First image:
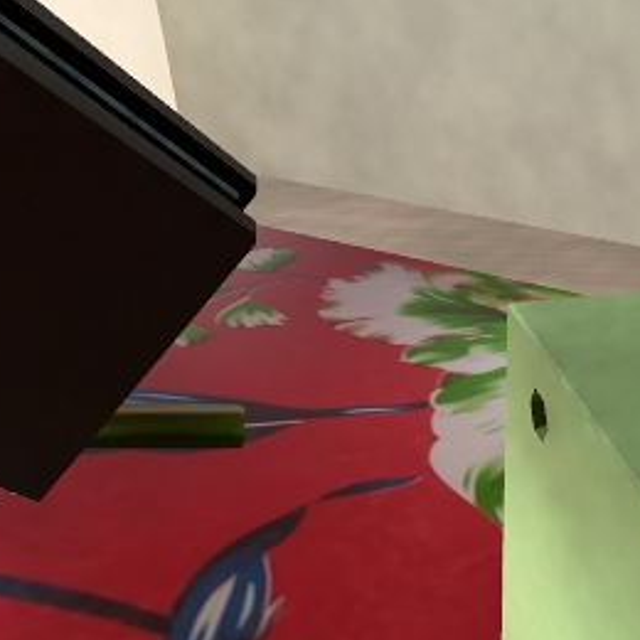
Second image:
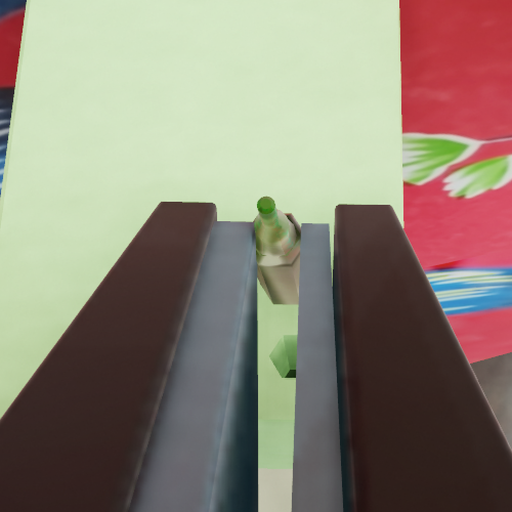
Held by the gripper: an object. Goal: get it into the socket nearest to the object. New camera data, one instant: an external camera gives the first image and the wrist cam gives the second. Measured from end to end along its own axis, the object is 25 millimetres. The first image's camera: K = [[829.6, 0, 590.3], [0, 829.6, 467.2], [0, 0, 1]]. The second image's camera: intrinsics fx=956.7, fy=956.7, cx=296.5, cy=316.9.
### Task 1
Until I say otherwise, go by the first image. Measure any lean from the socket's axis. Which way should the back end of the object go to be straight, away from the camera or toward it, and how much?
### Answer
Away from the camera, 4.5 degrees.
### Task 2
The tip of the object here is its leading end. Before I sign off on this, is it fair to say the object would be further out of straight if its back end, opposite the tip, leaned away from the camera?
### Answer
No
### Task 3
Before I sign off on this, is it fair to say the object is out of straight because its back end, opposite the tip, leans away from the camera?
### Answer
No
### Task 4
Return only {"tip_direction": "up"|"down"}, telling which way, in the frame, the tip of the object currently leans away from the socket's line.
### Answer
{"tip_direction": "down"}
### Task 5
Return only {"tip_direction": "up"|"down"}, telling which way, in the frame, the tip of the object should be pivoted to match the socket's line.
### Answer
{"tip_direction": "up"}
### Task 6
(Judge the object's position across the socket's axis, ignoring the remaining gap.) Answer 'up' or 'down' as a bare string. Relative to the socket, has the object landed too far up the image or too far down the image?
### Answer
up
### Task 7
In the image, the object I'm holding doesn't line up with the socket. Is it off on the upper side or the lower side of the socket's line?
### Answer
upper
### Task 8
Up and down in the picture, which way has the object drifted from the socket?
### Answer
Up
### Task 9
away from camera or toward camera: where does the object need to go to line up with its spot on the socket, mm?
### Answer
away from camera, 0.6 mm
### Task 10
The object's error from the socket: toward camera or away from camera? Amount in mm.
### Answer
Toward camera, 0.6 mm.
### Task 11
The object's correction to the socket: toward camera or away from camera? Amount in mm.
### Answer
Away from camera, 0.6 mm.
